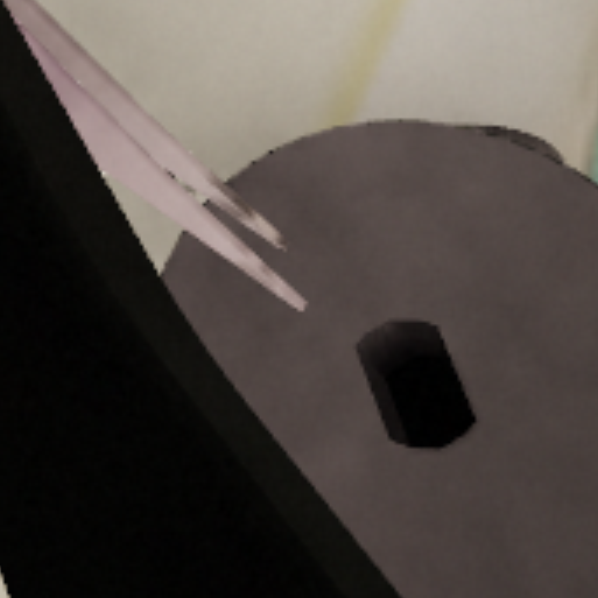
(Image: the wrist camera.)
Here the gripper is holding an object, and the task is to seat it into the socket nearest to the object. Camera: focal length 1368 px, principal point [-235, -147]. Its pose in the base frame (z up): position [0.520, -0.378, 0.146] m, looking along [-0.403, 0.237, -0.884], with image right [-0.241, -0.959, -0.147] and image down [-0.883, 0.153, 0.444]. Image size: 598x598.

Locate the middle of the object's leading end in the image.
[291, 274]

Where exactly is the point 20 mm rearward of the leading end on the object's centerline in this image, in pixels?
[151, 161]

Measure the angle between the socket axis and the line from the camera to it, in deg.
9

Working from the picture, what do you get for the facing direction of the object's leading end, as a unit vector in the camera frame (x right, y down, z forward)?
[0.68, 0.54, 0.50]

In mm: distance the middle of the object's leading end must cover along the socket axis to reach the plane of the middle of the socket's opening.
Unclear from nearly end-on: probably 8 to 22 mm. A side view would settle it.

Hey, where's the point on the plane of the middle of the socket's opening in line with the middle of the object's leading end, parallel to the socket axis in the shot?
[328, 313]

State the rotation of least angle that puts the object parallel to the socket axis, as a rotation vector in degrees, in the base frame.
[10, -13, -11]

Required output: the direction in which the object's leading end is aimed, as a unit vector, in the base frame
[-0.84, -0.45, -0.30]

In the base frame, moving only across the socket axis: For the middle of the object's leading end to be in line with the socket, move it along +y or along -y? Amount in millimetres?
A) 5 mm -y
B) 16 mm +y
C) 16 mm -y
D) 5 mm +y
A

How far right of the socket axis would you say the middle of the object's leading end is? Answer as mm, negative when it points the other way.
-5

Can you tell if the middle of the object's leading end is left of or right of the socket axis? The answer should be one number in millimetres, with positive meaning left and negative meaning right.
5

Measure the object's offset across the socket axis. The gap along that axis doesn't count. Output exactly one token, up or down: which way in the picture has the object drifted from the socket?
up

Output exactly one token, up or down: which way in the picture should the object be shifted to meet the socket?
down

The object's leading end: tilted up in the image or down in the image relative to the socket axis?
down

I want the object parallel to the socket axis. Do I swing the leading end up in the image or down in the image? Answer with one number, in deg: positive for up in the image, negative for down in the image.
13

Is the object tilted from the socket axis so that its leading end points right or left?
right

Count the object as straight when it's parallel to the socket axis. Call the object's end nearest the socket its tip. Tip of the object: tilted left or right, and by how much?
Right by 15°
